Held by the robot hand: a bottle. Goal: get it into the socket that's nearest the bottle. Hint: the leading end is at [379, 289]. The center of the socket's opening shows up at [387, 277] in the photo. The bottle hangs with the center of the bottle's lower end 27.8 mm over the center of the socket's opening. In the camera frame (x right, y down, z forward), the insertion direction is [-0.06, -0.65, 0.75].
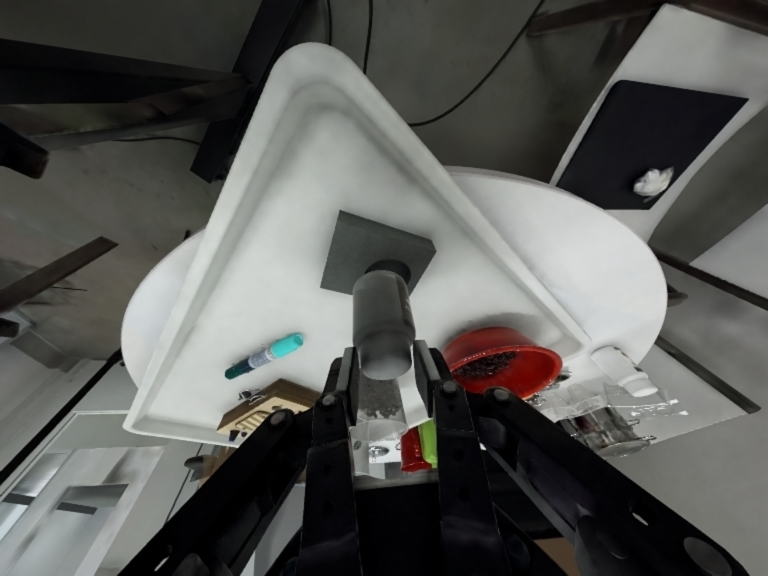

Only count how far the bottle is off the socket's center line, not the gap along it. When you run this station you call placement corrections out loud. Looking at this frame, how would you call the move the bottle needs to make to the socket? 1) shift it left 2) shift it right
2

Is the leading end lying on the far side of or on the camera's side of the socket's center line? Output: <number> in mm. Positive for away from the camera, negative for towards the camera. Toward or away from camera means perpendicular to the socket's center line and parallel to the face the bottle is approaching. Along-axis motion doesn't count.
-11

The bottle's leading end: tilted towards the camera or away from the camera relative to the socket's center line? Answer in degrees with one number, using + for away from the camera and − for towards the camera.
0
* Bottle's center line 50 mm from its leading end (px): [384, 338]
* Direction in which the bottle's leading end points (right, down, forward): [-0.08, -0.65, 0.75]
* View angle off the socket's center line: 39 degrees
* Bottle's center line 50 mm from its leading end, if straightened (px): [383, 338]
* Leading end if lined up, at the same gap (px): [389, 297]
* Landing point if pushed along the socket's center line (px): [378, 269]
